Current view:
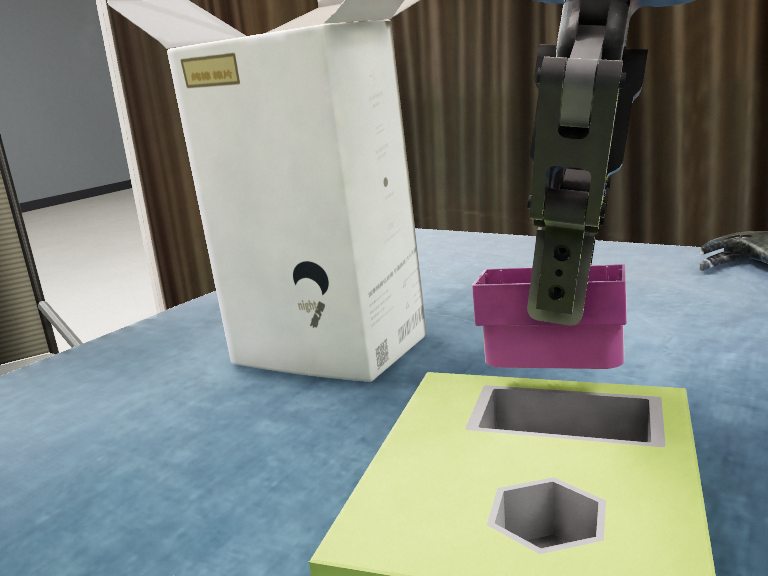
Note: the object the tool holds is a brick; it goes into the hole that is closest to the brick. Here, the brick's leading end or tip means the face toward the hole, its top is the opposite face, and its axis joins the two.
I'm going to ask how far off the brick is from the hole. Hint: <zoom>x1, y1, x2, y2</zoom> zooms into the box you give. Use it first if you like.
<zoom>340, 140, 730, 530</zoom>
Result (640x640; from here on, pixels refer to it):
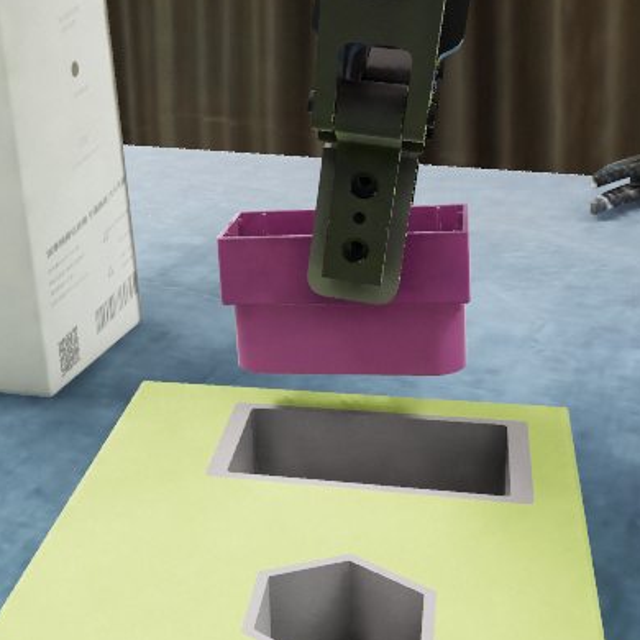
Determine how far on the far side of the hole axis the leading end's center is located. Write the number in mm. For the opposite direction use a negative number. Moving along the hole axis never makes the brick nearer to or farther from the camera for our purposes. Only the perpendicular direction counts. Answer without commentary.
17
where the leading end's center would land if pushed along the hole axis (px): (351, 417)
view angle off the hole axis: 62°
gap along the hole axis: 18 mm
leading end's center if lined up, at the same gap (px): (369, 384)
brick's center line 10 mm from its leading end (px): (349, 321)
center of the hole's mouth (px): (369, 448)
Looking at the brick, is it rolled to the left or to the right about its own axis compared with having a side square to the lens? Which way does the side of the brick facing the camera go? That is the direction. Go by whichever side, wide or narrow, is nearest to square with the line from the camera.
left
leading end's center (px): (351, 356)
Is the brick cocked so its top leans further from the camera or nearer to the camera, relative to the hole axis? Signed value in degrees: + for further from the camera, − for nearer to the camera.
4
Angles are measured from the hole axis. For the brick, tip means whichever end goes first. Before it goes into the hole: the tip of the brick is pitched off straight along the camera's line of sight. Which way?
Toward the lens
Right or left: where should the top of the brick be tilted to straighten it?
right
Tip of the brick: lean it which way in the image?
Left
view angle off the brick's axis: 70°
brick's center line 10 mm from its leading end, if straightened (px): (350, 322)
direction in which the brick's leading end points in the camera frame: [0.11, 0.97, 0.23]
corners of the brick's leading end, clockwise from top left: (251, 339), (466, 340), (466, 376), (233, 373)
